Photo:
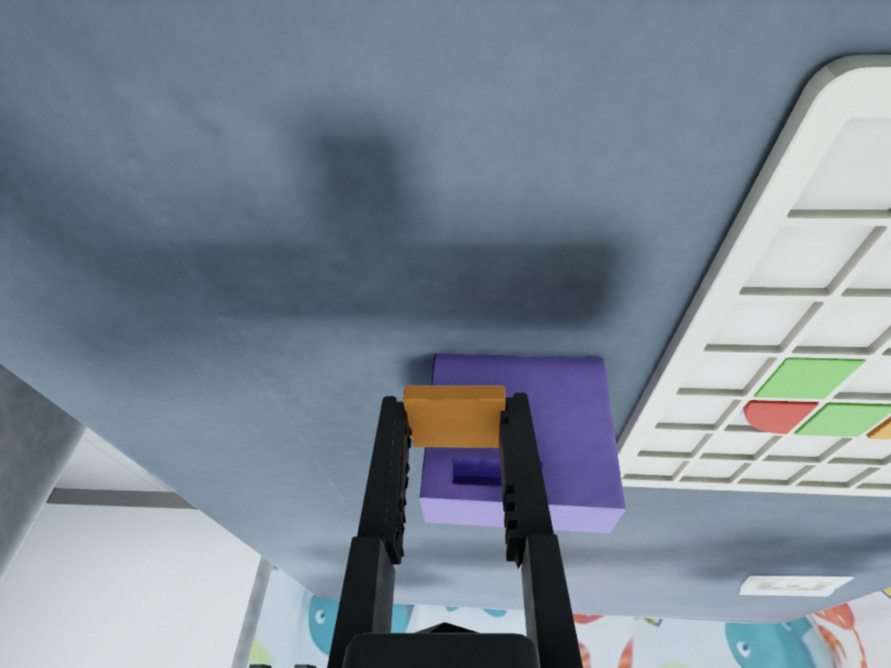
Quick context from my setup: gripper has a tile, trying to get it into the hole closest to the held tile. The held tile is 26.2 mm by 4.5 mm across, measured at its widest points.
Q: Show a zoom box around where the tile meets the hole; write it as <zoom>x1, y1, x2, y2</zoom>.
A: <zoom>290, 230, 590, 530</zoom>
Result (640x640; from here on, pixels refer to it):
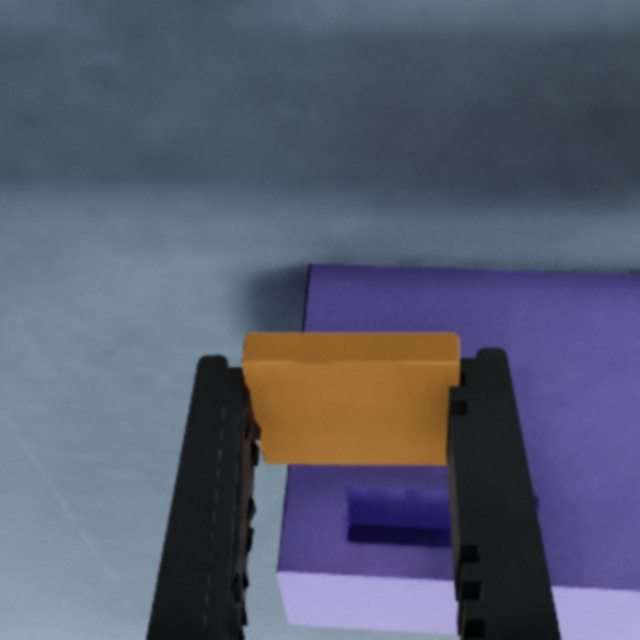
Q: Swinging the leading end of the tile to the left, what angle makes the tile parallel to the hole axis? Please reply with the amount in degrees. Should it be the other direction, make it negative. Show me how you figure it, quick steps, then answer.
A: Leading end at (358, 451)
20 mm back along its center line: (352, 374)
If it were straight, that would be at (354, 379)
The difference has a component of 2.0 px to the left
At about 8.03 px/mm, that's 2.0 / 8.03 = 0.2 mm
Its tail end leans asin(0.2 / 20) = 1° that way, so its leading end points to the right
Answer: 1
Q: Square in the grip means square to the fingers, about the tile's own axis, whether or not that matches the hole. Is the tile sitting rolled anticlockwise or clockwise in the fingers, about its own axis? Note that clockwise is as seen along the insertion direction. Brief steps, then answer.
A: Across its leading end, its midline runs from (264, 450) to (453, 451)
Square in the fingers, that would run from (264, 452) to (453, 449)
So it's rolled about 2° clockwise
Answer: clockwise
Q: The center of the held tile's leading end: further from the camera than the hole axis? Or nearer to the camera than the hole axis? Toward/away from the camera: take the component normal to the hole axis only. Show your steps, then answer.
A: Leading end at (358, 451), hole at (440, 518)
Gap along the axis ≈ 26.2 mm
Pushed straight in, it lands at (363, 524)
Its miss has a component of 8.8 px nearer to the camera
Scale that way ≈ 6.07 px/mm
Offset = 8.8 / 6.07 = 1.4 mm
Answer: nearer
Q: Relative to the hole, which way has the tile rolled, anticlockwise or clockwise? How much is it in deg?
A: anticlockwise, 2°
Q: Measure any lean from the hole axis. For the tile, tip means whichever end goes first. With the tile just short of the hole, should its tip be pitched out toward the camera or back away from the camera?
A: Back away from the camera
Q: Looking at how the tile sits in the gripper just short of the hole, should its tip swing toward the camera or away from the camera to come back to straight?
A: Its tip should swing 2° away from the camera.
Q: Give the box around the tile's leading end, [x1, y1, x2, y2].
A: [263, 435, 453, 466]
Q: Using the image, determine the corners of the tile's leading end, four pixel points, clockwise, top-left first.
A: (266, 435), (452, 437), (453, 466), (263, 465)
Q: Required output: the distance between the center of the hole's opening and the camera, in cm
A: 17.7 cm
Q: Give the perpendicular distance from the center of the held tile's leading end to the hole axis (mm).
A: 12.4 mm
